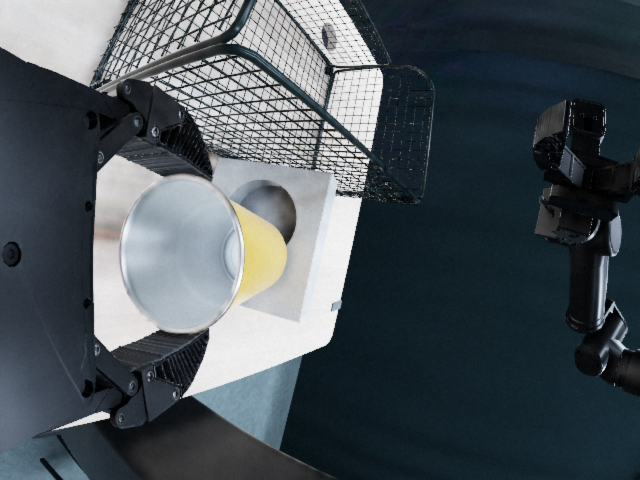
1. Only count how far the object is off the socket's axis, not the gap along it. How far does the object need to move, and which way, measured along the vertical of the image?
30 mm toward the top
